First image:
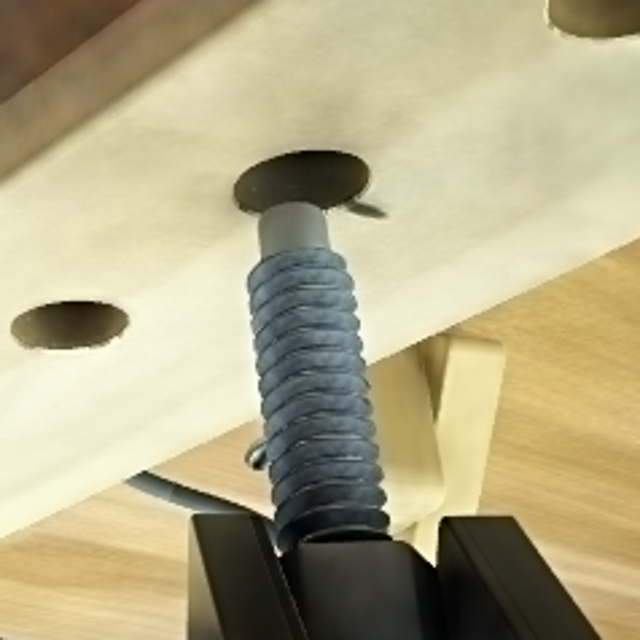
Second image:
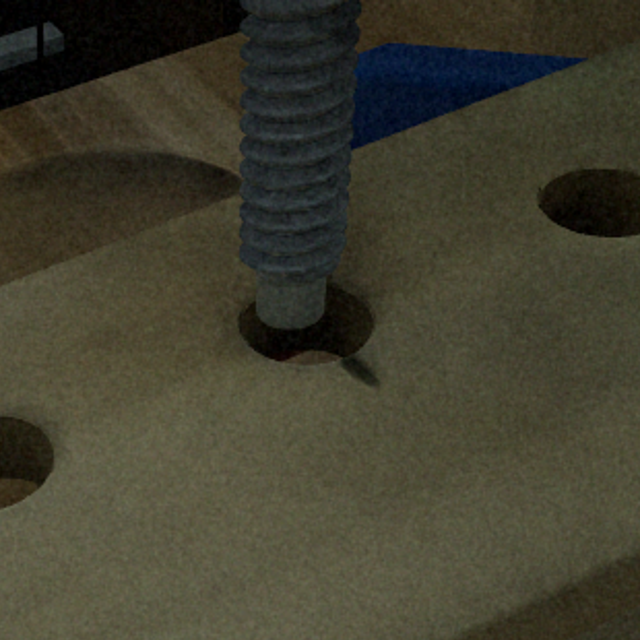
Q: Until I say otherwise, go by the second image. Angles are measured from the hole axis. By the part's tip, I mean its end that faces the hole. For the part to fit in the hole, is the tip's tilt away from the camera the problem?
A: No

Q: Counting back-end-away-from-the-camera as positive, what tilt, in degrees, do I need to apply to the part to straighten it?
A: -5.8 degrees

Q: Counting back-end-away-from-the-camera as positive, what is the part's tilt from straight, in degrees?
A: 5.8 degrees

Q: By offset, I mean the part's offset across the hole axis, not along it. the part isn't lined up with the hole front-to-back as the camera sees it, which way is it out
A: forward, toward the camera

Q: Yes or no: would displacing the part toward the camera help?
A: No

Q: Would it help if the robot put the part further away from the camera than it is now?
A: Yes

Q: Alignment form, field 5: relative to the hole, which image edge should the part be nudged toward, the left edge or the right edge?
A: Right edge

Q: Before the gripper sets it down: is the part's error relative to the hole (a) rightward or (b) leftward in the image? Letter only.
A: b
